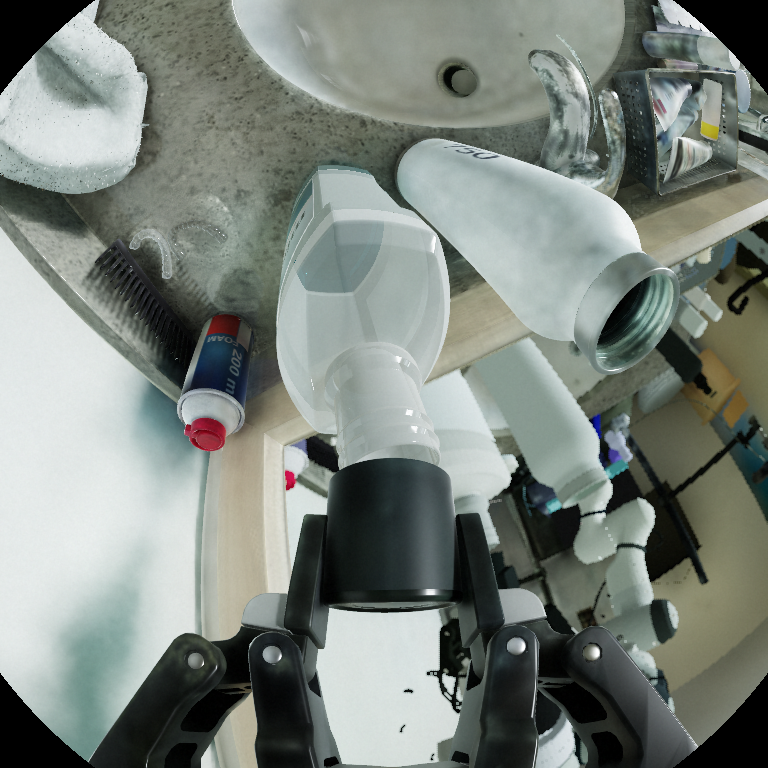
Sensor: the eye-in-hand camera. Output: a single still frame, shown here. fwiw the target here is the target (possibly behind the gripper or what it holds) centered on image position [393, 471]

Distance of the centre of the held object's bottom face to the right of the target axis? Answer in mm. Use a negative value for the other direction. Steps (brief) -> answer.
Leading end at (390, 487), target at (393, 471)
Gap along the axis ≈ 4.8 mm
Pushed straight on, it lands at (387, 475)
Its miss has a component of 7.0 px left
Scale that way ≈ 2.91 px/mm
Offset = 7.0 / 2.91 = 2.4 mm
Answer: -2.4
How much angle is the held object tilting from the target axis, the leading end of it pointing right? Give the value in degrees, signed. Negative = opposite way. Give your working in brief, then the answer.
Leading end at (390, 487)
30 mm back along its center line: (391, 574)
If it were straight, that would be at (410, 571)
The difference has a component of 19.3 px left
At about 3.34 px/mm, that's 19.3 / 3.34 = 5.8 mm
Its tail end leans asin(5.8 / 30) = 11° that way, so its leading end points right
Answer: +11
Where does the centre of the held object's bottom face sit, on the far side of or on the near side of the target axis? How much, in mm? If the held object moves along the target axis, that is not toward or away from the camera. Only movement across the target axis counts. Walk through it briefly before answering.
Leading end at (390, 487), target at (393, 471)
Gap along the axis ≈ 4.8 mm
Pushed straight on, it lands at (387, 475)
Its miss has a component of 2.4 px to the far side
Scale that way ≈ 1.33 px/mm
Offset = 2.4 / 1.33 = 1.8 mm
Answer: Far side, 1.8 mm
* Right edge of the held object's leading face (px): (451, 482)
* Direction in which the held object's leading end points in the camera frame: [-0.01, -0.72, 0.69]
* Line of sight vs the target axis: 62 degrees
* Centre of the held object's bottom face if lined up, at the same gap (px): (396, 483)
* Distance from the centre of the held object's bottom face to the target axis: 3.0 mm
